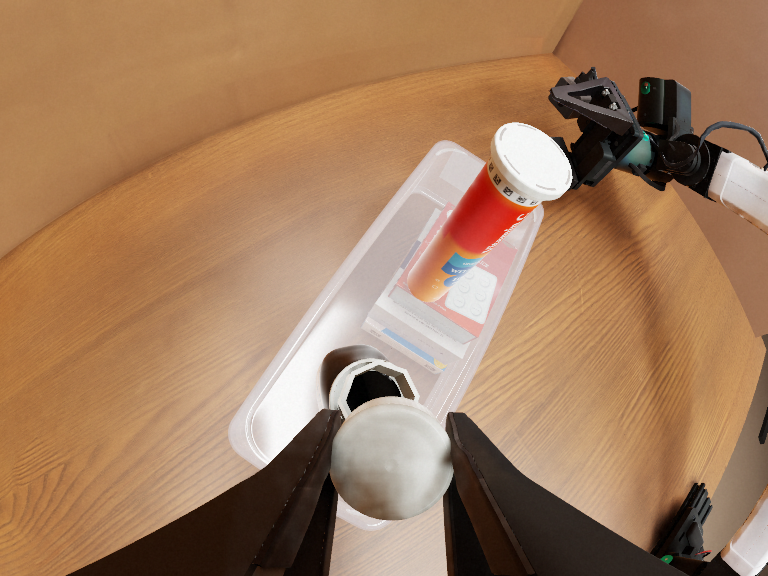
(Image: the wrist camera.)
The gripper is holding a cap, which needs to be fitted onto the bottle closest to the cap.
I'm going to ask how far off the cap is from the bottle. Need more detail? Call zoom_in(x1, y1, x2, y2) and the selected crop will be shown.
zoom_in(250, 296, 530, 576)
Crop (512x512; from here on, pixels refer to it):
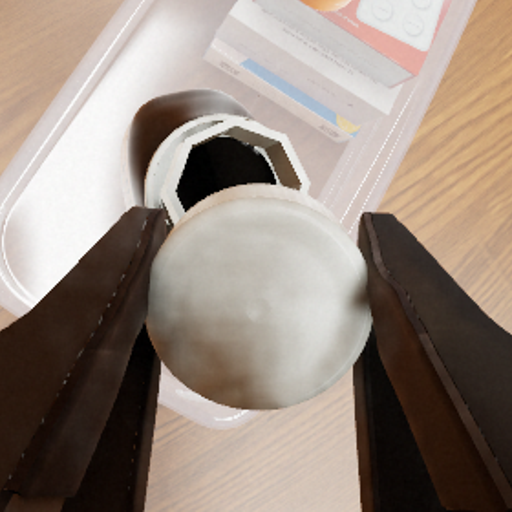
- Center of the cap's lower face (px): [258, 282]
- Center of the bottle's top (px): [239, 188]
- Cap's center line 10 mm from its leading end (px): [258, 299]
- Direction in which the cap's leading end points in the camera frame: [0.02, 0.21, 0.98]
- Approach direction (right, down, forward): [-0.21, 0.34, 0.92]
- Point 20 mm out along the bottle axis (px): [268, 181]

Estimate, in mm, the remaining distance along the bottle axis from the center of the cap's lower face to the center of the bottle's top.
Can't tell exactly from nearly end-on: about 8 to 20 mm. A look from the side would help.
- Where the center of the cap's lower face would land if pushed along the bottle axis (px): [240, 275]
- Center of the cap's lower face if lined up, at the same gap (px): [257, 184]

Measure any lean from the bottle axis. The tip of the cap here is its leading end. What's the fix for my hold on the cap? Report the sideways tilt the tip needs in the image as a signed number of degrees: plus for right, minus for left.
-13°

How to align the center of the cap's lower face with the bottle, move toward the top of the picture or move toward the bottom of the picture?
Up

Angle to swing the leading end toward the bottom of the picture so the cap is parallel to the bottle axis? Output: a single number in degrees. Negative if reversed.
8

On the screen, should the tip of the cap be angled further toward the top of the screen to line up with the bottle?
No

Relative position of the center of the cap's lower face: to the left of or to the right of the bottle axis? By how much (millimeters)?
0.2 mm right
